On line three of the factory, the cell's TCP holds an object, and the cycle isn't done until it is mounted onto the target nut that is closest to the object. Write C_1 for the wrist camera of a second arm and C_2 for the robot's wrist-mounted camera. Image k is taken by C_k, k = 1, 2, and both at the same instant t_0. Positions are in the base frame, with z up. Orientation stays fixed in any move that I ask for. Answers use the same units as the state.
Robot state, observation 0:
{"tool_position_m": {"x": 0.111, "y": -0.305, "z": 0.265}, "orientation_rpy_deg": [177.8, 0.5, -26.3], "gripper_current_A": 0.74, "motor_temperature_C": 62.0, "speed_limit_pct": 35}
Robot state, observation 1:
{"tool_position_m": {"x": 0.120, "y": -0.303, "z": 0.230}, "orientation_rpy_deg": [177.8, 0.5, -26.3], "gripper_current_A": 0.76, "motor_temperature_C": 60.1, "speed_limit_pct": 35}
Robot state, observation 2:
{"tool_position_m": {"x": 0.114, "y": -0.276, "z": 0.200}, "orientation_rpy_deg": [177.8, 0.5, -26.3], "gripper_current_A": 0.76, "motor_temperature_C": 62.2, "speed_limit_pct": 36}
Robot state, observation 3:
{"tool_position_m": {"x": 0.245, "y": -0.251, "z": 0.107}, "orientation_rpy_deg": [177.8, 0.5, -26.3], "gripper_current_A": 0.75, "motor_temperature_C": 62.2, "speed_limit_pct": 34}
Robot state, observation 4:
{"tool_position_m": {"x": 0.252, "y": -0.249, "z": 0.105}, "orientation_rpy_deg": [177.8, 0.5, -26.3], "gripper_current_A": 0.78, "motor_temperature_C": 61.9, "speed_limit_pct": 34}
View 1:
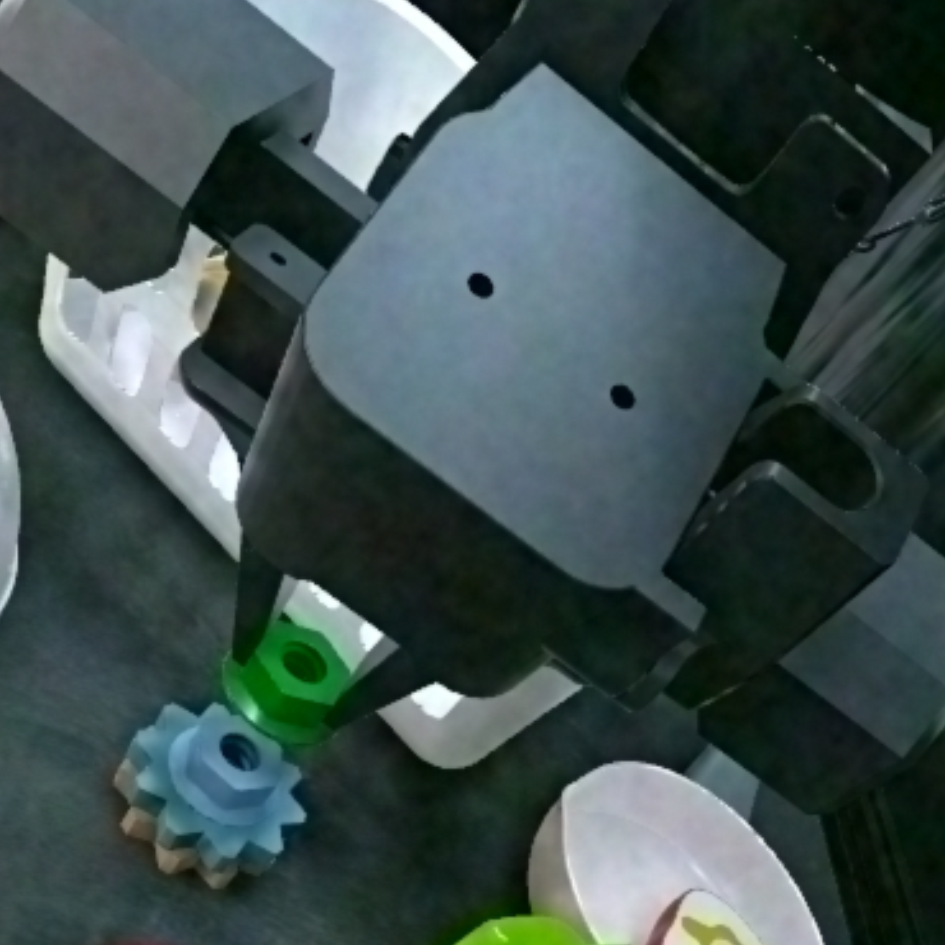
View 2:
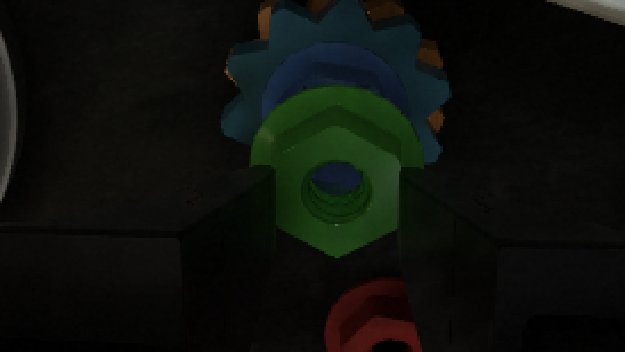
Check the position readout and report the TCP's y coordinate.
-0.249 m

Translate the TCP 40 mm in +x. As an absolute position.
{"x": 0.292, "y": -0.249, "z": 0.105}

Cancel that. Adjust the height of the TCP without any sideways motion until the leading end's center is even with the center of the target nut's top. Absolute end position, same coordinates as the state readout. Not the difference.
{"x": 0.252, "y": -0.249, "z": 0.083}
